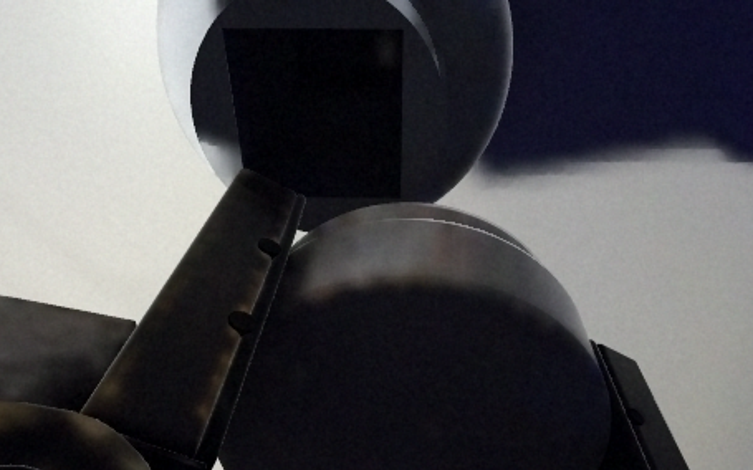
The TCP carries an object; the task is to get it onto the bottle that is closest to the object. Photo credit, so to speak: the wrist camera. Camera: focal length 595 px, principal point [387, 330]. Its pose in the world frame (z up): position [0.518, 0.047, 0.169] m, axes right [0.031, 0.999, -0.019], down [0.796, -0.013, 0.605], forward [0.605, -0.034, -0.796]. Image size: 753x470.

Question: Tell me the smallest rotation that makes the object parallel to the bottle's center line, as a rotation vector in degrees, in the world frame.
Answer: [-1, 0, 0]

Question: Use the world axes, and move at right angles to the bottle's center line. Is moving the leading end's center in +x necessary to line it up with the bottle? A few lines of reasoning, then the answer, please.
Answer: Move right ≈ -14.0 mm, along [0.16, 0.99, 0.00]
Move away from the camera ≈ -18.6 mm, along [0.99, -0.16, 0.00]
x: -14.0 × 0.16 + -18.6 × 0.99 = -20.7 mm
So: No

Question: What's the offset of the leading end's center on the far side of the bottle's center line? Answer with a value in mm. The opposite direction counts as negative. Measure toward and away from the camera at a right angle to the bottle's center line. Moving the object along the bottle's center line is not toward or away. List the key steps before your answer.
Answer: Leading end at [408, 341], bottle at [318, 120]
Gap along the axis ≈ 19.1 mm
Pushed straight on, it lands at [407, 260]
Its miss has a component of 127.2 px away from the camera
Scale that way ≈ 6.85 px/mm
Offset = 127.2 / 6.85 = 18.6 mm
So: 18.6

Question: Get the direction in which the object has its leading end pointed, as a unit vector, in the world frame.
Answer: [0.00, 0.02, -1.00]

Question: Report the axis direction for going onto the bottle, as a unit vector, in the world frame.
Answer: [0.00, 0.00, -1.00]
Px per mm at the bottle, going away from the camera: 8.0
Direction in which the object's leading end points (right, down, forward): [0.04, -0.60, 0.80]
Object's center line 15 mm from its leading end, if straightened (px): [409, 434]
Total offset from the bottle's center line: 23.3 mm
